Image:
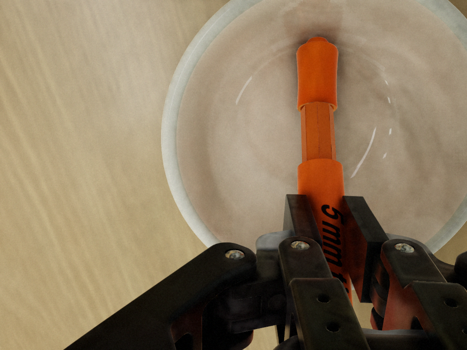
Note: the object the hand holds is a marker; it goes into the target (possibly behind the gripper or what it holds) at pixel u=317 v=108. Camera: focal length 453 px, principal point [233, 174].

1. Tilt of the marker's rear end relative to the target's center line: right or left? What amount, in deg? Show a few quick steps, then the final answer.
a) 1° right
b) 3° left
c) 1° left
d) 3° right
Leading end at [316, 110]
50 mm back along its center line: [322, 223]
If it were straight, that would be at [316, 229]
The difference has a component of 5.7 px right
At about 2.63 px/mm, that's 5.7 / 2.63 = 2.2 mm
Its rear end leans asin(2.2 / 50) = 3° that way, so its leading end points left
Answer: d

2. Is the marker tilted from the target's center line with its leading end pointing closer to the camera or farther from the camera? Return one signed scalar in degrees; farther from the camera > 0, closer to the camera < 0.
12

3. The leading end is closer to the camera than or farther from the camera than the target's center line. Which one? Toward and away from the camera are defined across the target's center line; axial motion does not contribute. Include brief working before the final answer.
Leading end at [316, 110], target at [317, 108]
Gap along the axis ≈ 4.4 mm
Pushed straight in, it lands at [316, 100]
Its miss has a component of 8.2 px closer to the camera
Scale that way ≈ 0.83 px/mm
Offset = 8.2 / 0.83 = 9.9 mm
Answer: closer

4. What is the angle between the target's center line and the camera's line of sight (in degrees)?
70

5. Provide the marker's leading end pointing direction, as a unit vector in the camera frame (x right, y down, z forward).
[0.04, -0.91, 0.41]

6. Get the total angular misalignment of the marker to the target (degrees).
12
